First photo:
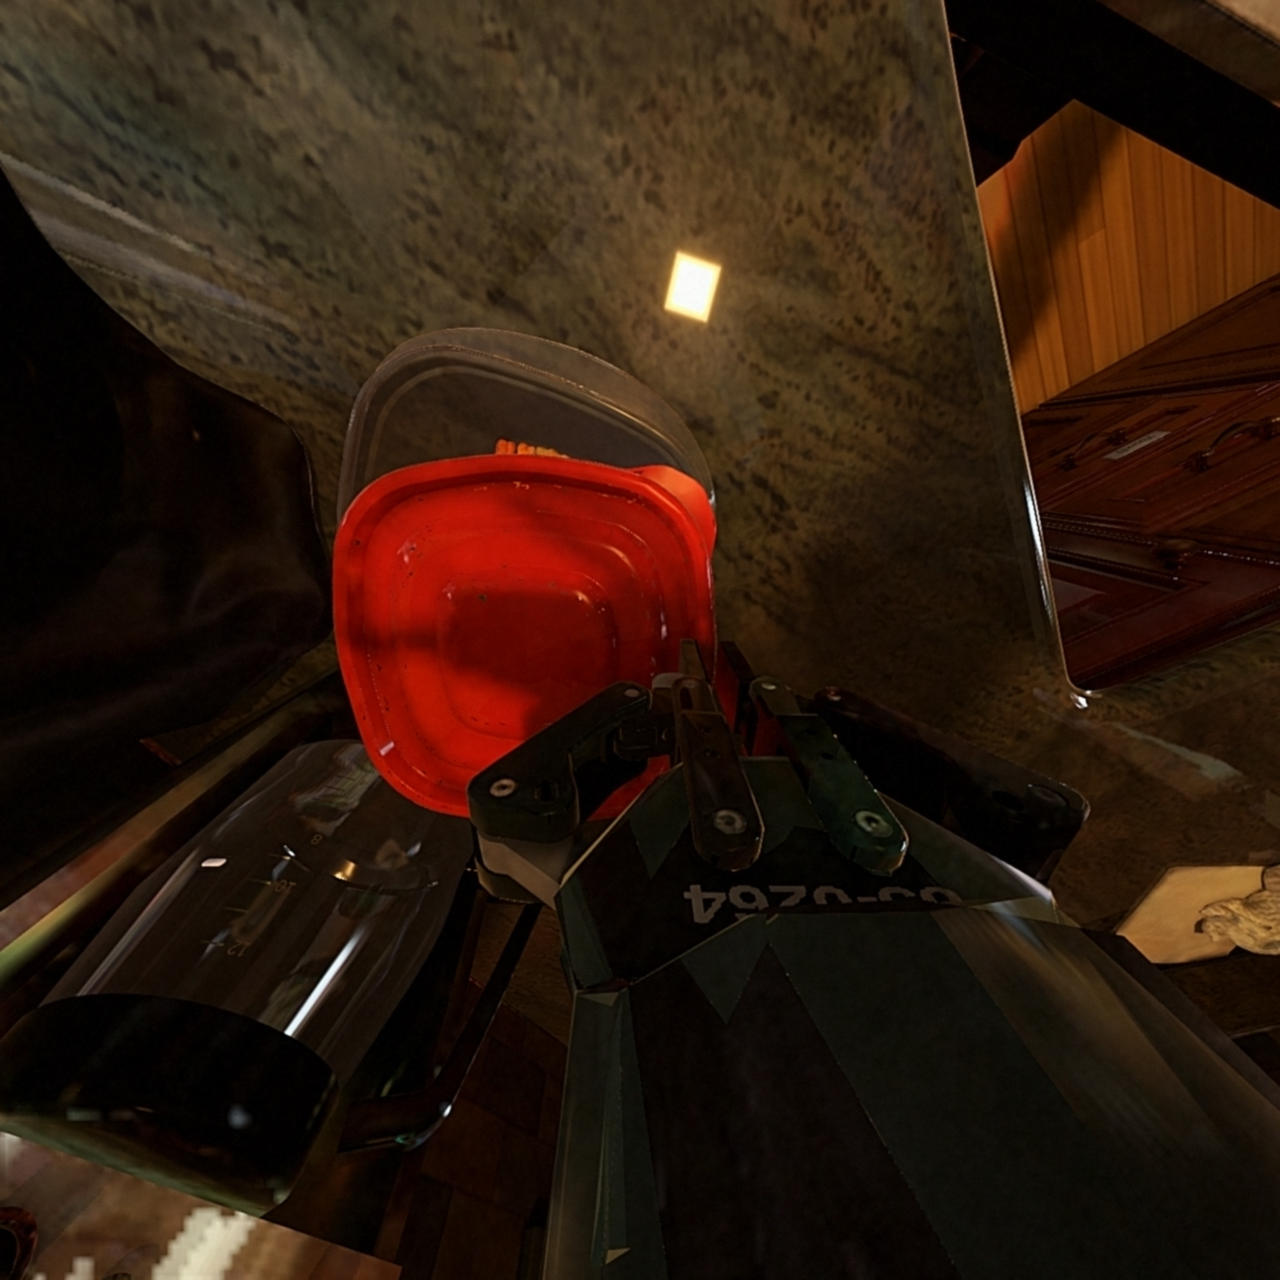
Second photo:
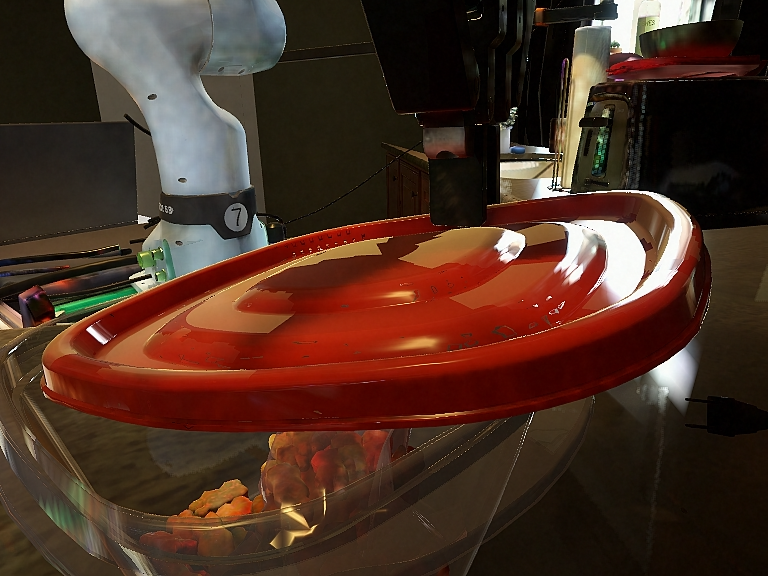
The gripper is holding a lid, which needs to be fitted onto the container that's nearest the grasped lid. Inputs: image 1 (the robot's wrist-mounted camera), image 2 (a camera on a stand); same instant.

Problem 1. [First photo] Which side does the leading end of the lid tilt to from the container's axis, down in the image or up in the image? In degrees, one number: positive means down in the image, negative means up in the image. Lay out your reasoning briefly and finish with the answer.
Leading end at [539, 648]
10 mm back along its center line: [533, 655]
If it were straight, that would be at [533, 659]
The difference has a component of 4.0 px up in the image
At about 2.21 px/mm, that's 4.0 / 2.21 = 1.8 mm
Its tail end leans asin(1.8 / 10) = 10° that way, so its leading end points down in the image
So: 10
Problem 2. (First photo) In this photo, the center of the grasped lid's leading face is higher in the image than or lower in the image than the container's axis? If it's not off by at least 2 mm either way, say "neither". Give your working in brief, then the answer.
Leading end at [539, 648], container at [519, 571]
Gap along the axis ≈ 15.5 mm
Pushed straight on, it lands at [546, 634]
Its miss has a component of 63.2 px down in the image
Scale that way ≈ 2.11 px/mm
Offset = 63.2 / 2.11 = 30.0 mm
So: lower
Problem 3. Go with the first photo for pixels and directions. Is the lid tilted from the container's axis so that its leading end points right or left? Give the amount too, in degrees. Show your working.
Leading end at [539, 648]
10 mm back along its center line: [533, 655]
If it were straight, that would be at [533, 659]
The difference has a component of 0.2 px left
At about 2.45 px/mm, that's 0.2 / 2.45 = 0.1 mm
Its tail end leans asin(0.1 / 10) = 1° that way, so its leading end points right
So: right, 1°
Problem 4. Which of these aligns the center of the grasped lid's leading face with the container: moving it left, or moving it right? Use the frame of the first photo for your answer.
left
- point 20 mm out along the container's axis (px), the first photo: [506, 584]
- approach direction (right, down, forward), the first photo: [-0.01, -0.41, 0.91]
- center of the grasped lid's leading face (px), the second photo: [384, 281]
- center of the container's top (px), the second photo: [288, 326]
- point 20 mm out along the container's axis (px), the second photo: [283, 265]
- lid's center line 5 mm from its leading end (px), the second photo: [381, 265]
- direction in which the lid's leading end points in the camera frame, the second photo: [0.19, 0.95, 0.24]
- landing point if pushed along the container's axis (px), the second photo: [386, 329]
